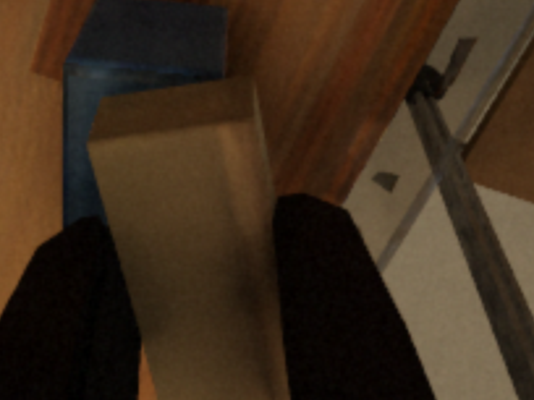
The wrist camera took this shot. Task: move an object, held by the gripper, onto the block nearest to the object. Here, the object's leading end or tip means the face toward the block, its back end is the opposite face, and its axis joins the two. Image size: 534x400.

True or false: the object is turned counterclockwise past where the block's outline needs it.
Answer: True

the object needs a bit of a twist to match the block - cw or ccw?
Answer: cw

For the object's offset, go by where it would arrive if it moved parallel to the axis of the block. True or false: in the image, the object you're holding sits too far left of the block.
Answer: False

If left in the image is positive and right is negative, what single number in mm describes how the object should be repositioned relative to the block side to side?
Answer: +13.8 mm

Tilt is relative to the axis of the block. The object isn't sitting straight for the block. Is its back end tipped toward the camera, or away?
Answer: Toward

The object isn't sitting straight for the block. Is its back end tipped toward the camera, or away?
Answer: Toward
